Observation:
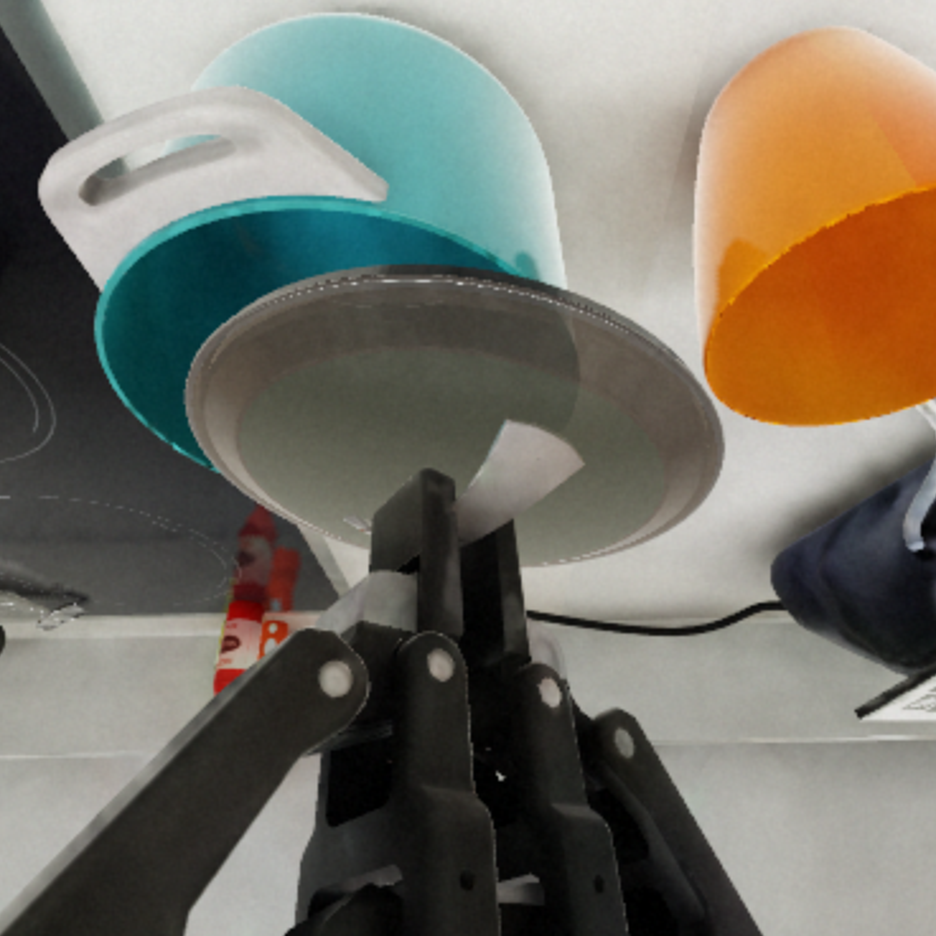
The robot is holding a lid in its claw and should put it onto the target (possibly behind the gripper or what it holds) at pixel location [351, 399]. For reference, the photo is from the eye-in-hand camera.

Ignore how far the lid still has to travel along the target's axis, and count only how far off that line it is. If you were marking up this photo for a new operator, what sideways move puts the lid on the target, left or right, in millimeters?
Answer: Left, 25.3 mm

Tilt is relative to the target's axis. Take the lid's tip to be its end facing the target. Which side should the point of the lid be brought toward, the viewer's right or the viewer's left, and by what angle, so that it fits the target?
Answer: The viewer's left, 6°

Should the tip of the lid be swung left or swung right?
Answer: It should be swung left.

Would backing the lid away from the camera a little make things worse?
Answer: No

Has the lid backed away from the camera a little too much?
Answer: No

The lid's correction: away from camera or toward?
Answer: Away from the camera.

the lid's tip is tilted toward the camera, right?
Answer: yes

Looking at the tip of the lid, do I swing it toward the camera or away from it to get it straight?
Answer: Away

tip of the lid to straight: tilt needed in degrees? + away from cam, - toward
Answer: +2°
